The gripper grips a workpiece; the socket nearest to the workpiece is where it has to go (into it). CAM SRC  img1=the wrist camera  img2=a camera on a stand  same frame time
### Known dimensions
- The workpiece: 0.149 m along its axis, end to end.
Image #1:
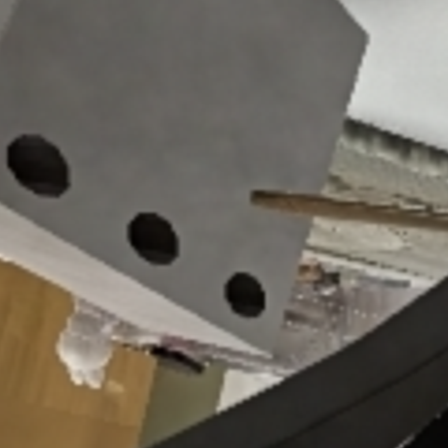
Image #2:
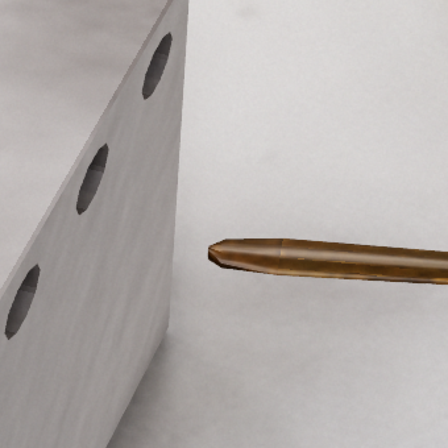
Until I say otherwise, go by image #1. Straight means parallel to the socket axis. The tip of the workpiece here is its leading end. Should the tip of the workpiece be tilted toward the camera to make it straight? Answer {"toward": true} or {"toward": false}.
{"toward": true}
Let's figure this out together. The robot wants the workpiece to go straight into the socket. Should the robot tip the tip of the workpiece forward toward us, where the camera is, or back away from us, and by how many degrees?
Forward toward us, 12 degrees.
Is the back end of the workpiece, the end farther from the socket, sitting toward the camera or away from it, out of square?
Toward the camera
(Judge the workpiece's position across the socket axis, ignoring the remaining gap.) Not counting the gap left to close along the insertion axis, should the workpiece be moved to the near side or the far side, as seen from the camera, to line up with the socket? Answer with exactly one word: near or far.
near
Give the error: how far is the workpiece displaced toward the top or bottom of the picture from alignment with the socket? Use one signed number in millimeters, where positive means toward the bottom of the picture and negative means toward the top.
-8 mm
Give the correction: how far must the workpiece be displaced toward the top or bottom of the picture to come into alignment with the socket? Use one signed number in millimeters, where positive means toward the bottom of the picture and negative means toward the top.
+8 mm
